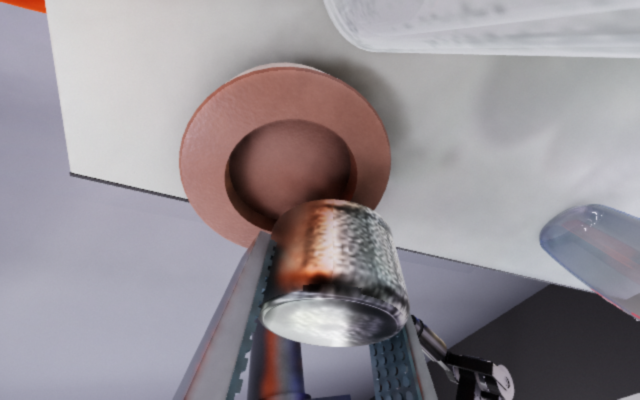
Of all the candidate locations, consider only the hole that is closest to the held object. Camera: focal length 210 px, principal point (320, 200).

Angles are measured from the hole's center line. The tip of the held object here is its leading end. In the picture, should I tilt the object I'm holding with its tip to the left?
Yes
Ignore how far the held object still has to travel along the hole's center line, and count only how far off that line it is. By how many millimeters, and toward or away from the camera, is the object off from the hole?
31.9 mm away from the camera.
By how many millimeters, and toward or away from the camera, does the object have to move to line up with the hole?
31.9 mm toward the camera.
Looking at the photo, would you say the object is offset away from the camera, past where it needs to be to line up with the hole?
Yes
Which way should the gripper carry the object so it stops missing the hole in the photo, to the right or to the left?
It should carry it to the left.
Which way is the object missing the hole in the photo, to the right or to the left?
It's missing it to the right.
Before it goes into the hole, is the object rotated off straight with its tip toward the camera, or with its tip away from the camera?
It's rotated with its tip toward the camera.
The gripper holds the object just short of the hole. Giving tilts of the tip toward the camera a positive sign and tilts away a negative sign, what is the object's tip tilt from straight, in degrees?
+4°
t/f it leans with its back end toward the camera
false
